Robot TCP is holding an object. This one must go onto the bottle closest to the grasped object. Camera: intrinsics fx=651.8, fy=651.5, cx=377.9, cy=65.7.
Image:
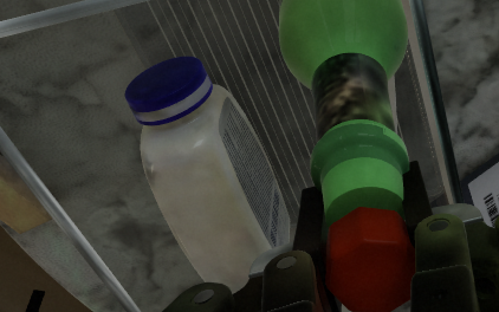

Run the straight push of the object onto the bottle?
Not yet. Swing the object's rear end 15° further from the camera, pivoting on its leading end. Shift the object 4 mm nearer to the camera. Then push it straight on.
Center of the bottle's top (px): [366, 215]
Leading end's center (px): [370, 245]
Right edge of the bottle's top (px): [407, 210]
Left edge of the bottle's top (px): [325, 221]
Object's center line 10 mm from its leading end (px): [373, 270]
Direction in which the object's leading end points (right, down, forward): [-0.08, -0.35, 0.93]
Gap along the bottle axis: 6 mm
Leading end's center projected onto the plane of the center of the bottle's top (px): [368, 226]
